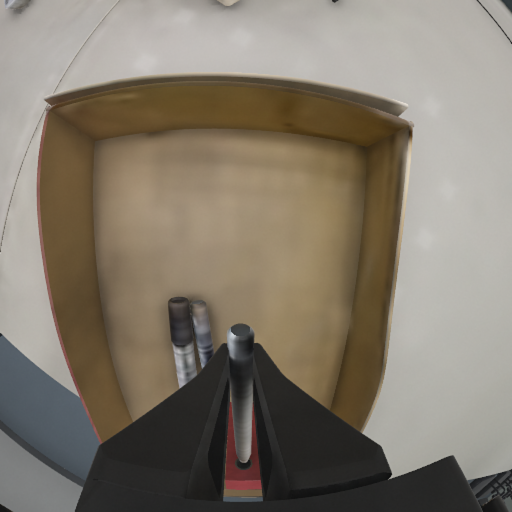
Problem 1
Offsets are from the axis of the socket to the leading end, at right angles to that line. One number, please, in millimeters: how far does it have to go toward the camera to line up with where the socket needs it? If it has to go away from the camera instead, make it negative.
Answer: +2.2 mm
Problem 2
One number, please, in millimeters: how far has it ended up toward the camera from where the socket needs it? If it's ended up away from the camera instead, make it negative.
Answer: -2.2 mm
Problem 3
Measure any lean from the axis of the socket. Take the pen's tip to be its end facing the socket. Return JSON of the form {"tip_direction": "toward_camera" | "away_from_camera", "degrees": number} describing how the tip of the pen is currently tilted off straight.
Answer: {"tip_direction": "away_from_camera", "degrees": 13}
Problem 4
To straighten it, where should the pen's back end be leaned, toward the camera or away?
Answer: It should be leaned away from the camera.
